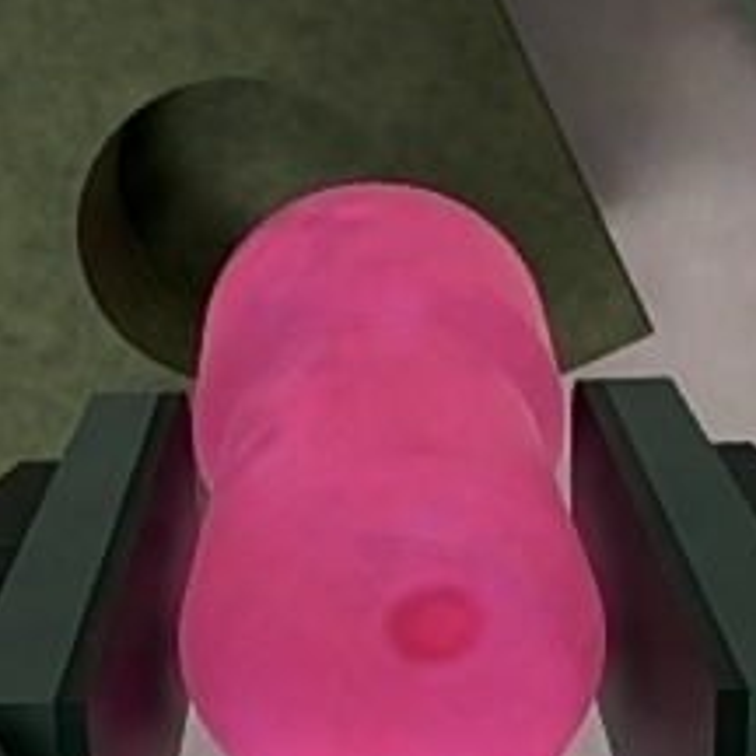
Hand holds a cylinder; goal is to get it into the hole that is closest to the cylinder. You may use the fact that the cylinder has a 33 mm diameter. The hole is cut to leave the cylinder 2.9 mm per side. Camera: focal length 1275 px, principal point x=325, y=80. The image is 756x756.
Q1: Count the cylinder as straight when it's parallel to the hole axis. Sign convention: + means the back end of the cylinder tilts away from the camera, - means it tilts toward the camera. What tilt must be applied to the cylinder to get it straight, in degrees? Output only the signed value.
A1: -6
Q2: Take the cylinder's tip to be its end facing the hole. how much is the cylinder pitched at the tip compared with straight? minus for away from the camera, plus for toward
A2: +6°
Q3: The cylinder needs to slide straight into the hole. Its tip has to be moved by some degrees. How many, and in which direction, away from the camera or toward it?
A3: 6 degrees, away from the camera.
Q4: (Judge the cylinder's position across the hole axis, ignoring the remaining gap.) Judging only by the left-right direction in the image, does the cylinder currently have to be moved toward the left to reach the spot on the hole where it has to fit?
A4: Yes
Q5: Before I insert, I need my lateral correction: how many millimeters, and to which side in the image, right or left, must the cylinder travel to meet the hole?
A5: 15.6 mm, left
